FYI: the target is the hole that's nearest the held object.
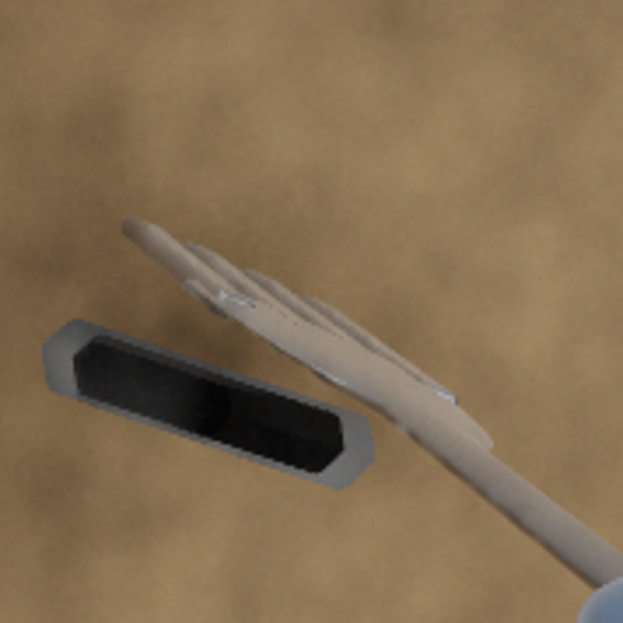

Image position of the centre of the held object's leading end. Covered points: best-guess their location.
[226, 268]
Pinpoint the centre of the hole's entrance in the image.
[208, 404]
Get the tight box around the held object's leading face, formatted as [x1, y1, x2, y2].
[116, 211, 335, 325]
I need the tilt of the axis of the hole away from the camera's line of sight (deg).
23.5°
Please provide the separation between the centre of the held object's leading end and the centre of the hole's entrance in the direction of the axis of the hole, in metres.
0.0029 m
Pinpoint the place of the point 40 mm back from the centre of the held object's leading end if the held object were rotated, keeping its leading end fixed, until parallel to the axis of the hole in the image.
[564, 300]
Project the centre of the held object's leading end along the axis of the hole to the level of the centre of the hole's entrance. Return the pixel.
[209, 267]
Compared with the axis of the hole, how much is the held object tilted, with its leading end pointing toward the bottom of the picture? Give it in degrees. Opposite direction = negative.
-14.4
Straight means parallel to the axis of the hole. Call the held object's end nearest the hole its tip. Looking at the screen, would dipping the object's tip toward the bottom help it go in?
Yes
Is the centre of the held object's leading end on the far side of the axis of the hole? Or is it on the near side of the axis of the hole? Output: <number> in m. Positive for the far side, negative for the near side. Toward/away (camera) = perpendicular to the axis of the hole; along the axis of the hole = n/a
-0.0022
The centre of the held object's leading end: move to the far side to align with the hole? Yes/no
Yes
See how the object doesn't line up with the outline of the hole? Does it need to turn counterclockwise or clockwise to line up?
counterclockwise
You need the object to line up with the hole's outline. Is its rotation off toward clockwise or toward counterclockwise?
It's off toward clockwise.
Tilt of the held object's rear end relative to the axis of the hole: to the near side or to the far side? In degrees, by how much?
Near side, 0.5°
